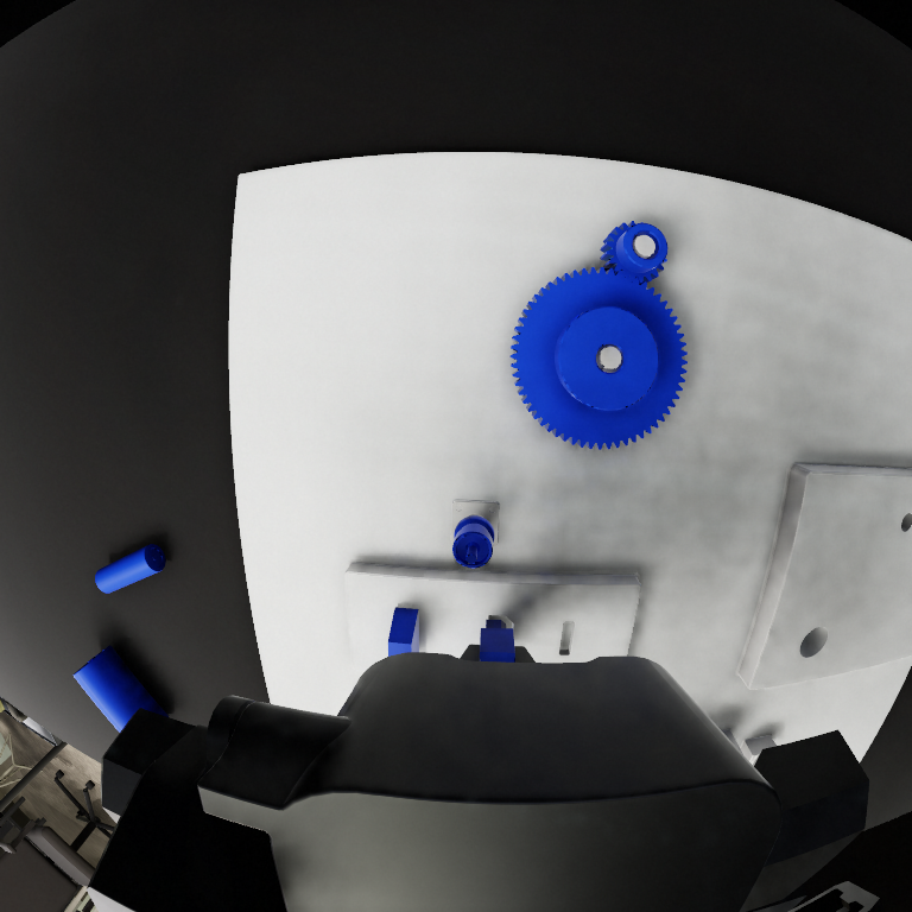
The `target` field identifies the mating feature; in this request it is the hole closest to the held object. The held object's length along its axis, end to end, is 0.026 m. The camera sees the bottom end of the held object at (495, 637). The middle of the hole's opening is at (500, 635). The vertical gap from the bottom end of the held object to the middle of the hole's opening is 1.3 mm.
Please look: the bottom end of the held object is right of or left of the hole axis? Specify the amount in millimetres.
2 mm left
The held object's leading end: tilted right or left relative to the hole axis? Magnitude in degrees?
1° left
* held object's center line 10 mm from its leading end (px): (495, 650)
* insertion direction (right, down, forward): [0.08, -0.21, 0.98]
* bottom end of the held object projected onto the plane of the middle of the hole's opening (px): (495, 635)
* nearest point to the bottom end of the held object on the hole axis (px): (500, 637)
